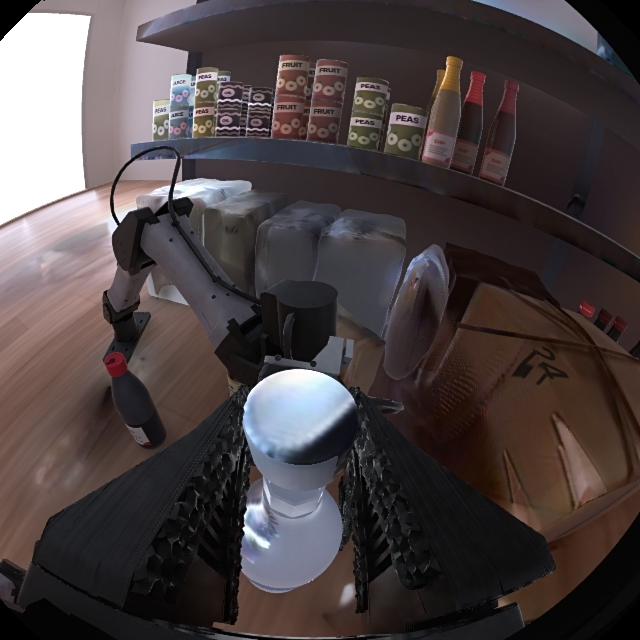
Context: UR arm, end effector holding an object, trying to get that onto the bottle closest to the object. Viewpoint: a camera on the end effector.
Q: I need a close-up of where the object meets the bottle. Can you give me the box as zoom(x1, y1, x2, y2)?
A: zoom(200, 340, 370, 510)
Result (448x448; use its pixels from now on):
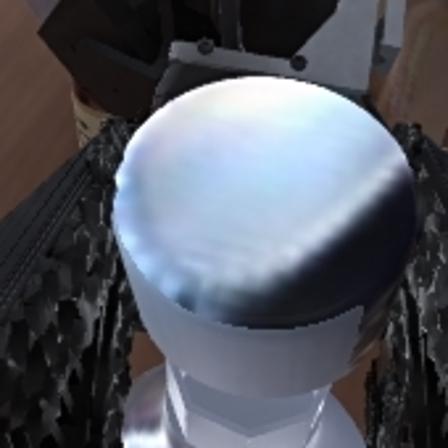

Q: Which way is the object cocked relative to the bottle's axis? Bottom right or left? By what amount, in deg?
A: 4° right

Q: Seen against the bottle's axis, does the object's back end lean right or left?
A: left

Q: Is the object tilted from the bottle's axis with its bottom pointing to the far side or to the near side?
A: far side

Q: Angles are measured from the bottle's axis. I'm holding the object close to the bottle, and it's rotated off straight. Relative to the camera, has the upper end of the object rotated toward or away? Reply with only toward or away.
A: toward

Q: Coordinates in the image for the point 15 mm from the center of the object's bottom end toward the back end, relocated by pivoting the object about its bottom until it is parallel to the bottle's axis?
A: (272, 218)

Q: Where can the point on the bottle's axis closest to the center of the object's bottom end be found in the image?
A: (264, 259)

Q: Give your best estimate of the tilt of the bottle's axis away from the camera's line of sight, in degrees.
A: 24

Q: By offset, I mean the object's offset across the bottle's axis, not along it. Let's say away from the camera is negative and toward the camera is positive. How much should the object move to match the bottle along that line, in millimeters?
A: -3.2 mm

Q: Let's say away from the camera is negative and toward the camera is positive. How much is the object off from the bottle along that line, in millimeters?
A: +3.2 mm

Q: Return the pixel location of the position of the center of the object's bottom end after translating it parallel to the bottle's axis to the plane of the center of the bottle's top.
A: (250, 373)

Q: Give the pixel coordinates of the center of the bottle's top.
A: (250, 356)

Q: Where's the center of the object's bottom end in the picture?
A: (263, 279)

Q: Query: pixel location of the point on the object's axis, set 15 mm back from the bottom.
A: (263, 221)

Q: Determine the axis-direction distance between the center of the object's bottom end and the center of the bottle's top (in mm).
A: 34.0

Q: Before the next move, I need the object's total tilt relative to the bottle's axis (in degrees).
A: 5
